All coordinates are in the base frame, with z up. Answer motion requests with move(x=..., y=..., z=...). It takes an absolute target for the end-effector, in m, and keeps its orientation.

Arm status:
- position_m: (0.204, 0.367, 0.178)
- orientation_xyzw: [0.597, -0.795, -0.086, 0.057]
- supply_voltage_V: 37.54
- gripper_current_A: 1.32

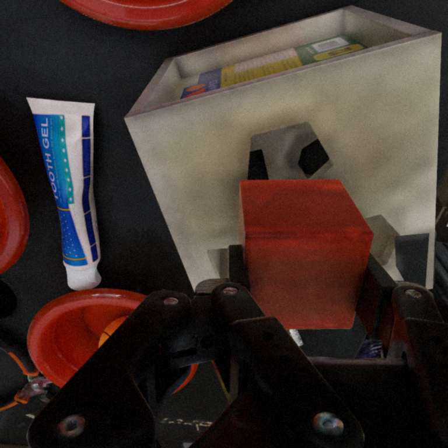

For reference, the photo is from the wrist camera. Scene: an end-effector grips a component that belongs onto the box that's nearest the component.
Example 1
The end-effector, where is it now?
(0.204, 0.367, 0.178)
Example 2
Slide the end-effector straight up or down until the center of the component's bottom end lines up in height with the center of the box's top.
move(x=0.204, y=0.367, z=0.163)
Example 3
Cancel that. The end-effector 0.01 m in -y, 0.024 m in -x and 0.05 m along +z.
move(x=0.180, y=0.357, z=0.228)
